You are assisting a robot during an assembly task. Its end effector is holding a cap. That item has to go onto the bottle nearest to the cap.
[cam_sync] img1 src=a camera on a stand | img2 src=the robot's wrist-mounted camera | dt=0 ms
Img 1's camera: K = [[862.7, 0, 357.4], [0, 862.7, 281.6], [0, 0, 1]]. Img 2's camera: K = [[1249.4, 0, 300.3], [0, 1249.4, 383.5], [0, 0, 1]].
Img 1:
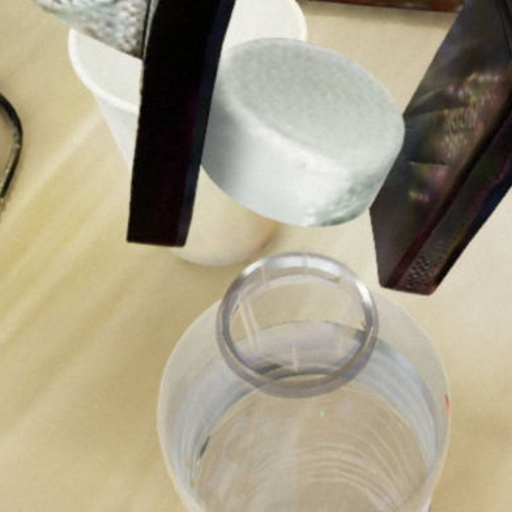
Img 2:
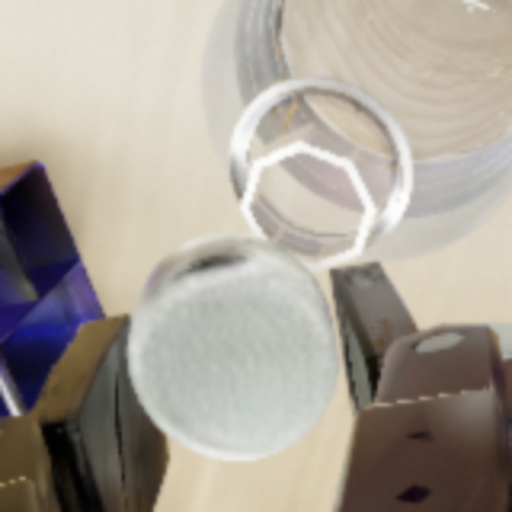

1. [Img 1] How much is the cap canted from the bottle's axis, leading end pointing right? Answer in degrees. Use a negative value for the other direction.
-18
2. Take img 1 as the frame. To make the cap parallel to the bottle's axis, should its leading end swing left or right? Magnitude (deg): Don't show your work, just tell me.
right, 18 degrees
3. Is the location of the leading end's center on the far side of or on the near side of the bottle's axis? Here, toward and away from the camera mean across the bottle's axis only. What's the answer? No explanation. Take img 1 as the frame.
near side
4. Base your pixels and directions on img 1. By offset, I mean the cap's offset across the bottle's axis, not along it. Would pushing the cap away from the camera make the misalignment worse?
No
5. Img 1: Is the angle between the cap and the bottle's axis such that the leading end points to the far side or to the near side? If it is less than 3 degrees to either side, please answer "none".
near side
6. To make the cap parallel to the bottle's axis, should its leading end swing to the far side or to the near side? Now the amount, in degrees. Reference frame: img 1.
far side, 8 degrees
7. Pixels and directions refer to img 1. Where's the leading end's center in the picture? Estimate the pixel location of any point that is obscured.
(288, 157)
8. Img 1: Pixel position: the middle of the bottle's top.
(299, 295)
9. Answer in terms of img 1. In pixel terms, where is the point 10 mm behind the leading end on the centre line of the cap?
(309, 98)
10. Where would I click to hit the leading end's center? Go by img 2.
(233, 332)
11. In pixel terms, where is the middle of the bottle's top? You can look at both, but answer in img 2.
(307, 208)
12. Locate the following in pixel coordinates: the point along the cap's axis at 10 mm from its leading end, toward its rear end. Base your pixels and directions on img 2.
(230, 356)
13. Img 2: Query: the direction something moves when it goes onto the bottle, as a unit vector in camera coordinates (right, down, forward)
[0.26, -0.51, 0.82]
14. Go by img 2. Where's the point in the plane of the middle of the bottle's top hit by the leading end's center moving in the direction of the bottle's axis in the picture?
(306, 219)
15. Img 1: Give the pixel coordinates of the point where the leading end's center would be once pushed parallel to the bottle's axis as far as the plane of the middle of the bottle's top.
(297, 304)
